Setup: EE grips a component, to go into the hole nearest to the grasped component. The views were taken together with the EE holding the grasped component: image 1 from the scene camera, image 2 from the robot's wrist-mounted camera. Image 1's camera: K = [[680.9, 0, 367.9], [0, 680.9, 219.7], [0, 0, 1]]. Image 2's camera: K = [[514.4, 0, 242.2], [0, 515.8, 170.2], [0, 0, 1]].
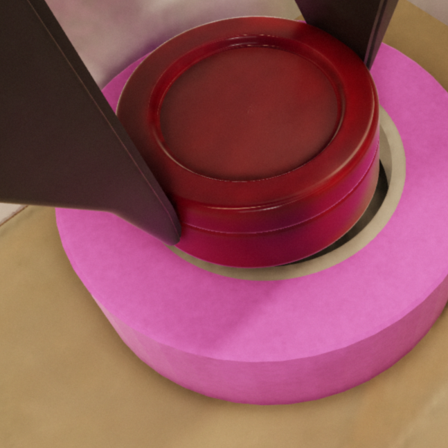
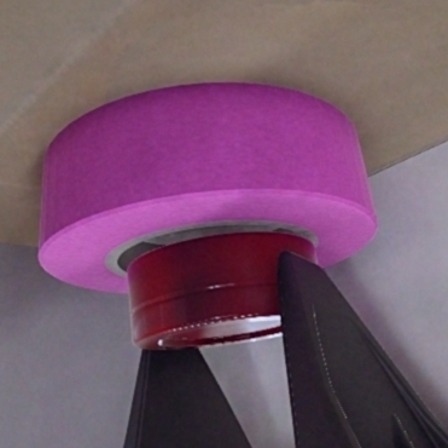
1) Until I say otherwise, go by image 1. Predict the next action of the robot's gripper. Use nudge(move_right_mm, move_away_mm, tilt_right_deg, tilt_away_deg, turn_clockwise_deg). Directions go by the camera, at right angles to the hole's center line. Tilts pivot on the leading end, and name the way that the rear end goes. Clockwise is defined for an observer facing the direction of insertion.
nudge(2.3, 2.0, 1, -1, 0)
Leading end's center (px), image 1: (259, 164)
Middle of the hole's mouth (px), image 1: (271, 160)
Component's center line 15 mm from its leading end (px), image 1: (249, 109)
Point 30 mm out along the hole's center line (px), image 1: (256, 42)
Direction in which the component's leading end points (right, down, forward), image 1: [-0.02, 0.54, 0.84]
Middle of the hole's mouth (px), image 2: (213, 256)
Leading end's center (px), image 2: (222, 261)
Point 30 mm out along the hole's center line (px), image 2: (225, 389)
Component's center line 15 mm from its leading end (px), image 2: (229, 325)
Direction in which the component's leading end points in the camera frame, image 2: [-0.13, -0.90, 0.41]
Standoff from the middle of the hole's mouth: 2.0 mm
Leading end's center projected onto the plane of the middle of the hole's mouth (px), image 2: (221, 253)
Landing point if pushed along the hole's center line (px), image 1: (260, 170)

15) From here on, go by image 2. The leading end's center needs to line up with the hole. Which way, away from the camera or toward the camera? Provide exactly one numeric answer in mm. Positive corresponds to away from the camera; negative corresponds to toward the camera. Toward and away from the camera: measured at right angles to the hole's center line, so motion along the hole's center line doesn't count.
2.4

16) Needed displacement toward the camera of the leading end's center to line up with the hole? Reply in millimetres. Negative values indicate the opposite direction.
-2.4
